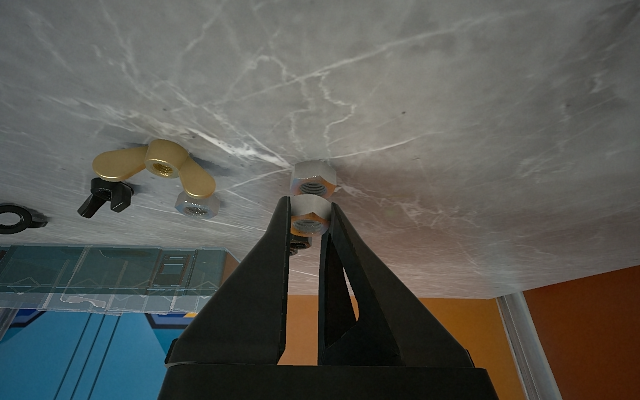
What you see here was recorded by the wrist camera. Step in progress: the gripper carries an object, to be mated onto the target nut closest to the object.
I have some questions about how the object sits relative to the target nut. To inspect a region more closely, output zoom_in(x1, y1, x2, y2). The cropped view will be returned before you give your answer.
zoom_in(280, 150, 380, 250)
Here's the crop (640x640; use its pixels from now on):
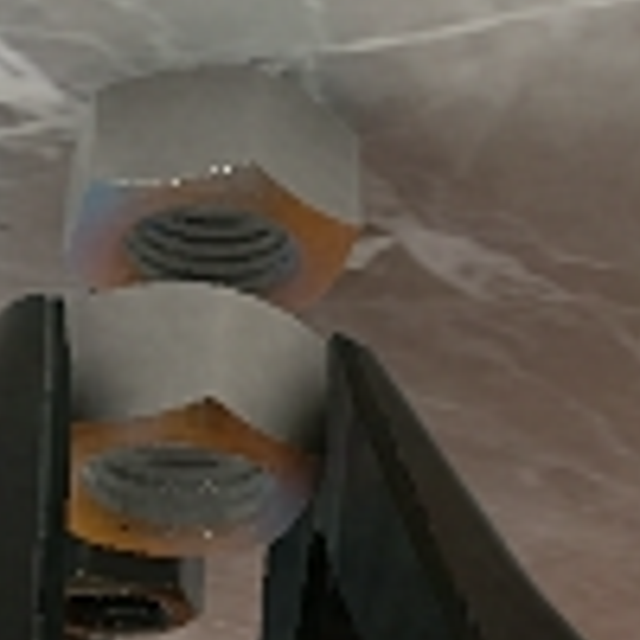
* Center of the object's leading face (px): (180, 360)
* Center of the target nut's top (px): (207, 259)
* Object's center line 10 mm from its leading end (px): (174, 470)
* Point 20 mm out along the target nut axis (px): (200, 474)
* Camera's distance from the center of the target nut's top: 13.1 cm
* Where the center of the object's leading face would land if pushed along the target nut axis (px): (185, 244)
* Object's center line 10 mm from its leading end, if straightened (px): (175, 474)

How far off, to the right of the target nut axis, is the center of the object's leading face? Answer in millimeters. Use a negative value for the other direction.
-2

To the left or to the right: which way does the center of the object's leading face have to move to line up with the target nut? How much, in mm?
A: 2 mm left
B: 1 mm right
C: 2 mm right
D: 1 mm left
C

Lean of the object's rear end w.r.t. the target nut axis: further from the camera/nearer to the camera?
Nearer

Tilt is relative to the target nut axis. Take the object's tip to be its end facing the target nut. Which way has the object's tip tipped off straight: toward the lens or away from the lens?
Away from the lens, by 4°.

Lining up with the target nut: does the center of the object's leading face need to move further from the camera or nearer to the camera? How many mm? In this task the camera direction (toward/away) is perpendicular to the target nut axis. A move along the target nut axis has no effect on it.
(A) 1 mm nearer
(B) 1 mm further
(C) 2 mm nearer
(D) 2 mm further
D

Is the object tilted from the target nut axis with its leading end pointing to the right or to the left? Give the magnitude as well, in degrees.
0 deg
